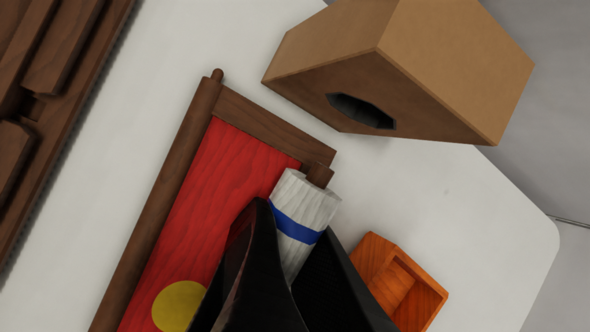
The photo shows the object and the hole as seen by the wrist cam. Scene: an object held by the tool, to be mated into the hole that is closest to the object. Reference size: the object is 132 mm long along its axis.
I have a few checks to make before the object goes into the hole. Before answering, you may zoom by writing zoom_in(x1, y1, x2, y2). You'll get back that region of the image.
zoom_in(190, 50, 440, 300)
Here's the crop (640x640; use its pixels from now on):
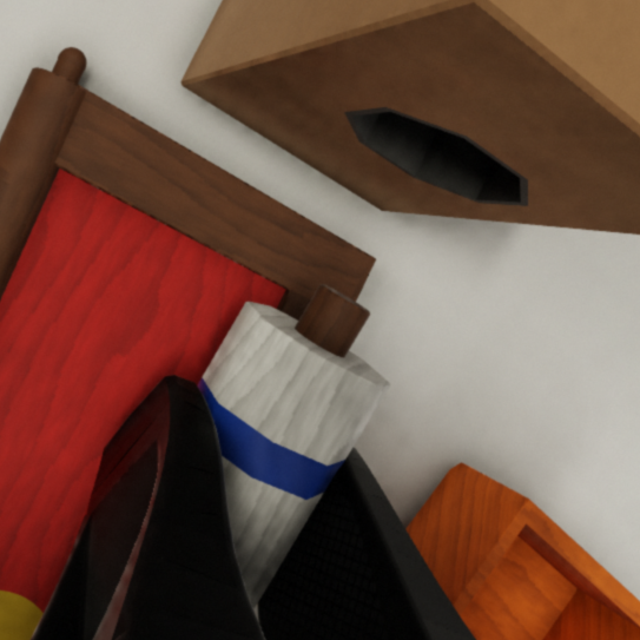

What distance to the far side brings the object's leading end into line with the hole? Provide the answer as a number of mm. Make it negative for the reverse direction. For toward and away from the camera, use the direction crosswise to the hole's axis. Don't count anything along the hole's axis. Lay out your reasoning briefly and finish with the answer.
Leading end at (346, 297), hole at (436, 159)
Gap along the axis ≈ 24.5 mm
Pushed straight in, it lands at (415, 156)
Its miss has a component of 6.5 px to the far side
Scale that way ≈ 1.85 px/mm
Offset = 6.5 / 1.85 = 3.5 mm
Answer: -3.5

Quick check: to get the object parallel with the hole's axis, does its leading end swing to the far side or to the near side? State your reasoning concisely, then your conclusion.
If it were straight, the object would be seen about 85° from end-on
It's seen about 94° from end-on
Its back end leans 94 - 85 = 9° to the far side, so its leading end points to the near side
Answer: far side

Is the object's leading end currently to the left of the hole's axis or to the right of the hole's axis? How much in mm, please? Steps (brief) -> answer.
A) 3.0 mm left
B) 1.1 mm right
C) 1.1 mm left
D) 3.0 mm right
Leading end at (346, 297), hole at (436, 159)
Gap along the axis ≈ 24.5 mm
Pushed straight in, it lands at (415, 156)
Its miss has a component of 19.9 px left
Scale that way ≈ 6.57 px/mm
Offset = 19.9 / 6.57 = 3.0 mm
Answer: A
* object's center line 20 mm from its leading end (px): (280, 407)
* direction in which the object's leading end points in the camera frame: [0.50, -0.86, -0.11]
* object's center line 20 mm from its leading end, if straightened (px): (288, 415)
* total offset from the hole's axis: 4.6 mm
